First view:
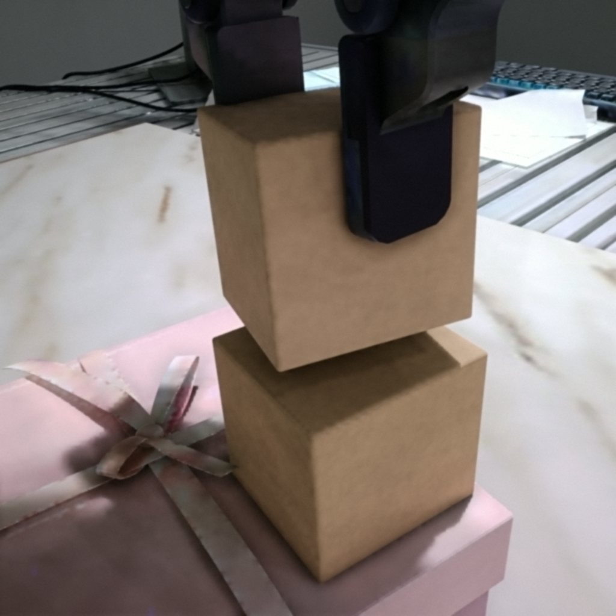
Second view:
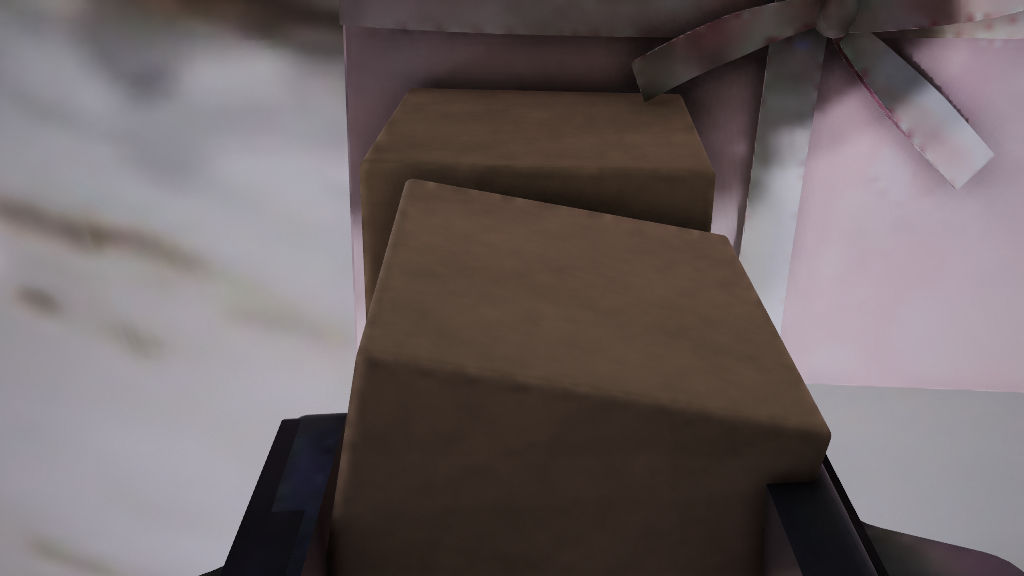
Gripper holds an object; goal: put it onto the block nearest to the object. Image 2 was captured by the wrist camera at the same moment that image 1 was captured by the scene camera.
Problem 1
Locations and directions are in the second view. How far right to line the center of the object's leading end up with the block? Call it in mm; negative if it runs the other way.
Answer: -0.3
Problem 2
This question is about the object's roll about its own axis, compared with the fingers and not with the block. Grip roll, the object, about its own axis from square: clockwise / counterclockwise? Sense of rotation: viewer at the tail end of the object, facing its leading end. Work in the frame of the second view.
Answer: clockwise
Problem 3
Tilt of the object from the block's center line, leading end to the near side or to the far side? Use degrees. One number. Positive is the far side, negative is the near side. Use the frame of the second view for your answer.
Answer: -1
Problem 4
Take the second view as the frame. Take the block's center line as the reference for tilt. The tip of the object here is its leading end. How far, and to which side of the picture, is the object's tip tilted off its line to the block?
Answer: 3° to the left
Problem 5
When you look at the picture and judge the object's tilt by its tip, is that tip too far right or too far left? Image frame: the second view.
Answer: The tip is too far left.
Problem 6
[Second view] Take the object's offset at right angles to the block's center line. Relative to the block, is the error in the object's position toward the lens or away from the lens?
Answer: Toward the lens
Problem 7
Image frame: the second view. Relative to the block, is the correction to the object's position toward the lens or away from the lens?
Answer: Away from the lens
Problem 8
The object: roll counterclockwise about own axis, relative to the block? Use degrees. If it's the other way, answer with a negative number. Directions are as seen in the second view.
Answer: -10
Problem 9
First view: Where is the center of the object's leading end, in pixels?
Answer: (340, 307)
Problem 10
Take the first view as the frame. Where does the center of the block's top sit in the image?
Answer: (345, 343)
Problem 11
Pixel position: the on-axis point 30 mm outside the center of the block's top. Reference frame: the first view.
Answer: (342, 236)
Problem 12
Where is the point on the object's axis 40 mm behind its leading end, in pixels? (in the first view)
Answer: (332, 145)
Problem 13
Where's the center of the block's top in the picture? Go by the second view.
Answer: (532, 342)
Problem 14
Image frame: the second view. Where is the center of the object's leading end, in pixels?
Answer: (532, 372)
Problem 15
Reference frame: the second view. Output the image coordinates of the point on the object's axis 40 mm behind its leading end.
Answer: (540, 560)
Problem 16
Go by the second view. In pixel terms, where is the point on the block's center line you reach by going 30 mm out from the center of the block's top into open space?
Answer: (524, 451)
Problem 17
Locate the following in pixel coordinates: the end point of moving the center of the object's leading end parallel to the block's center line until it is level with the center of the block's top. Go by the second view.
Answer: (534, 337)
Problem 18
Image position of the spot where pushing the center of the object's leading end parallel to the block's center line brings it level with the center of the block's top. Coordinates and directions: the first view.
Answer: (341, 344)
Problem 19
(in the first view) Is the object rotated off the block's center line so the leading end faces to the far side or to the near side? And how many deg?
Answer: near side, 3°
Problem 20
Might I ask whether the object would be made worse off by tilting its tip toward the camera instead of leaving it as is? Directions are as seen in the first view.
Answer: Yes
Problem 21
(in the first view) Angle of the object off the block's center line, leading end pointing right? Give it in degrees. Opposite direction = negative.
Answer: 1
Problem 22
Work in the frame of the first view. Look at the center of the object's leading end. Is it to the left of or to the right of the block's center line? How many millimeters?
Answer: left, 0.8 mm
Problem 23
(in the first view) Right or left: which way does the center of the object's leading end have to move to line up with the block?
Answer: right
